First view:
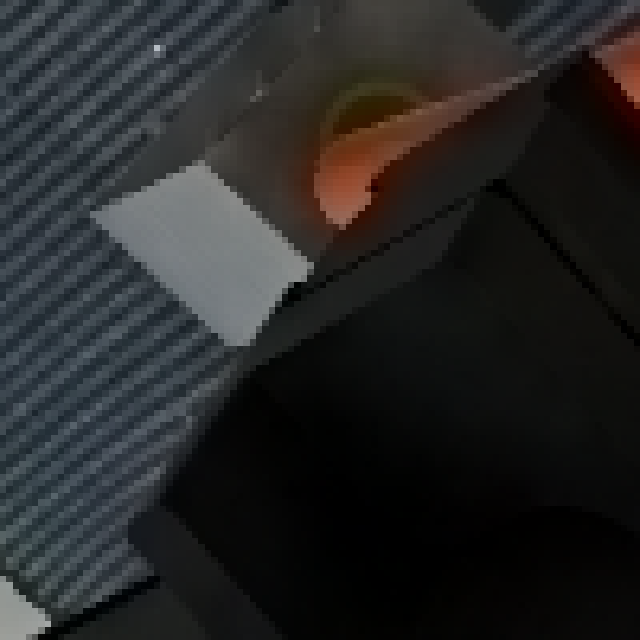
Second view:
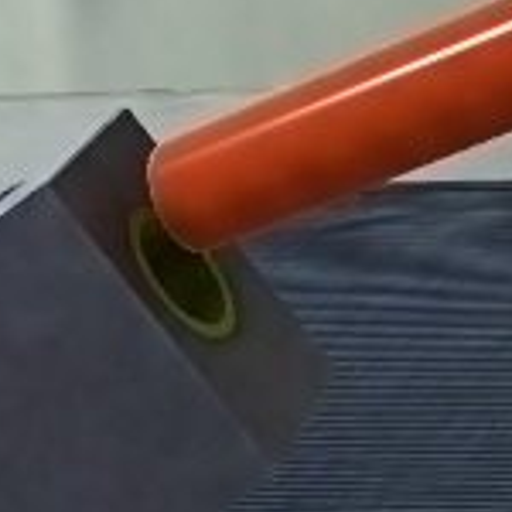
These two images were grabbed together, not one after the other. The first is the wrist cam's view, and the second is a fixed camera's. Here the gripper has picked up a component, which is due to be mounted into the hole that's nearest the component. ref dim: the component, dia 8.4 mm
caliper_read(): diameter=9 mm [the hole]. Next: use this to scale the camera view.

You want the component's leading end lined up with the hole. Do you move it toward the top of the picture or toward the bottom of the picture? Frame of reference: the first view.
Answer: up
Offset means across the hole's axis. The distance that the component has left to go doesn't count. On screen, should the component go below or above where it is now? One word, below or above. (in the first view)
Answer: above
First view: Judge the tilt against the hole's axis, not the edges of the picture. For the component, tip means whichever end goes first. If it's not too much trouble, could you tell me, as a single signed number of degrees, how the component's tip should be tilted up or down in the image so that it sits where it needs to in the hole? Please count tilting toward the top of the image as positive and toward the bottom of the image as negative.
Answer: +4°
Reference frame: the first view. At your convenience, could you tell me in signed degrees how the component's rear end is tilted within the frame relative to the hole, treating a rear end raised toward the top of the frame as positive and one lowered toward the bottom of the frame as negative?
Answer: +4°
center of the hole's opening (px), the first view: x=382, y=147
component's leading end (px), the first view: x=360, y=183
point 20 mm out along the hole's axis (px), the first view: x=438, y=125
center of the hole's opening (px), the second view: x=182, y=271
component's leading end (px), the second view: x=182, y=197
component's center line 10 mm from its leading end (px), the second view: x=299, y=149
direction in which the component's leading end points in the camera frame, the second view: [-0.81, 0.31, 0.50]
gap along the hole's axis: 3.6 mm
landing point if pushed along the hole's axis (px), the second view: x=144, y=225
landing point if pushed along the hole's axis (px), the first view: x=351, y=187
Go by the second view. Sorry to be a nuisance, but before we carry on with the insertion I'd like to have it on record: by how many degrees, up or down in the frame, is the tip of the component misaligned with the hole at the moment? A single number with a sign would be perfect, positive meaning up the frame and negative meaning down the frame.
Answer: +12°
